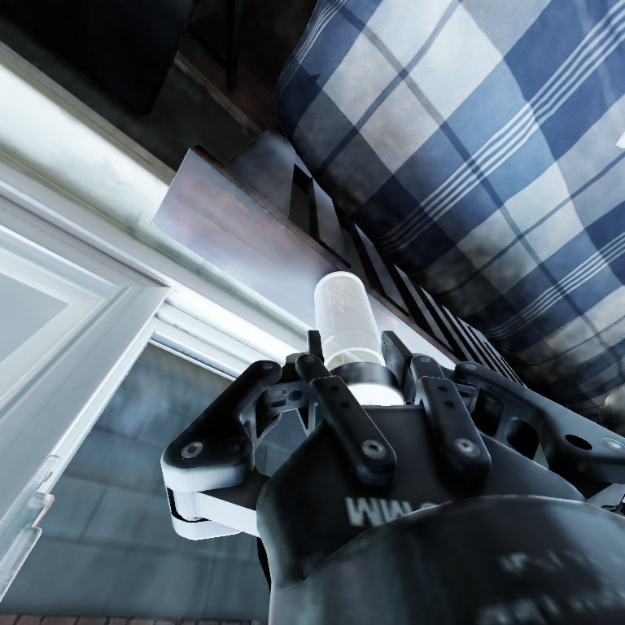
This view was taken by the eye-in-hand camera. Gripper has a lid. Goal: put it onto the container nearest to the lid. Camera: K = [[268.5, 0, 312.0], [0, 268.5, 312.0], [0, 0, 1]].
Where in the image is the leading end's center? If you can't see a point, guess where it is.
[356, 389]
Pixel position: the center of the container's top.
[353, 369]
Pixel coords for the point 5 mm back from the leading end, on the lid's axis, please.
[358, 397]
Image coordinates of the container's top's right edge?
[385, 364]
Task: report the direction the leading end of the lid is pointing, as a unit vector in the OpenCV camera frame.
[-0.03, -0.59, 0.80]
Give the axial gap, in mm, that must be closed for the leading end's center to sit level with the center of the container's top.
17.5 mm
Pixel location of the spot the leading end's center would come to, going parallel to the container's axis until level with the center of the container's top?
[352, 364]
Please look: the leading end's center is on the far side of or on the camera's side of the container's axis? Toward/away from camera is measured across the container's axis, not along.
camera's side
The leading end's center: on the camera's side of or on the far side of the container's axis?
camera's side
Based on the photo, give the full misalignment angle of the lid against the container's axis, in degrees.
1 degree
